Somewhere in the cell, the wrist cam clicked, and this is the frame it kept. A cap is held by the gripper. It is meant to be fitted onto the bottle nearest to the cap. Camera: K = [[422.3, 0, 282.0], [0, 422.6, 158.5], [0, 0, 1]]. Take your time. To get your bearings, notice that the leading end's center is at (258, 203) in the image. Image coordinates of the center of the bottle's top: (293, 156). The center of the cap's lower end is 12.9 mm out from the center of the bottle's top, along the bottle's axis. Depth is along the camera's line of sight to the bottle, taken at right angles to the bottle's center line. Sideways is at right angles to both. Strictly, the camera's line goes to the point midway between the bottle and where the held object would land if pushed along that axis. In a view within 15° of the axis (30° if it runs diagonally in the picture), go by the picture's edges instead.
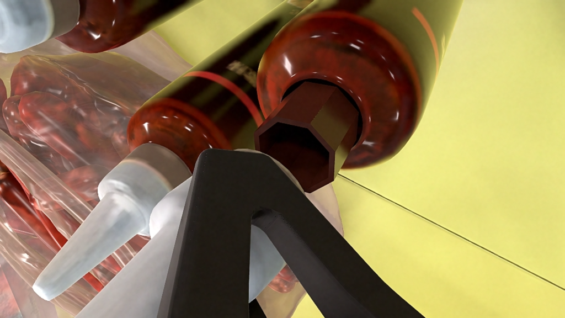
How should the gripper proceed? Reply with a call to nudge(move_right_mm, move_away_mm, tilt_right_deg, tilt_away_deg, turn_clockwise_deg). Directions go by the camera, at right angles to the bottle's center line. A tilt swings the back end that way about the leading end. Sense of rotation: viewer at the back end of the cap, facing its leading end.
nudge(0.2, -6.1, 9, 5, 0)

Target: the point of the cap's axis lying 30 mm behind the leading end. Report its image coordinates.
(165, 286)

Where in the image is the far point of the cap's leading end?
(235, 234)

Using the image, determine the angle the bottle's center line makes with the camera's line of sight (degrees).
43°

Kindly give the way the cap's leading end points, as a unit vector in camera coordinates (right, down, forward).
[0.51, -0.41, 0.76]

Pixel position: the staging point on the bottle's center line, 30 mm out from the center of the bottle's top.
(230, 244)

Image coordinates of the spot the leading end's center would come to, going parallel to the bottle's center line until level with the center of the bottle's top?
(282, 170)

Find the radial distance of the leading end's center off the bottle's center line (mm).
6 mm
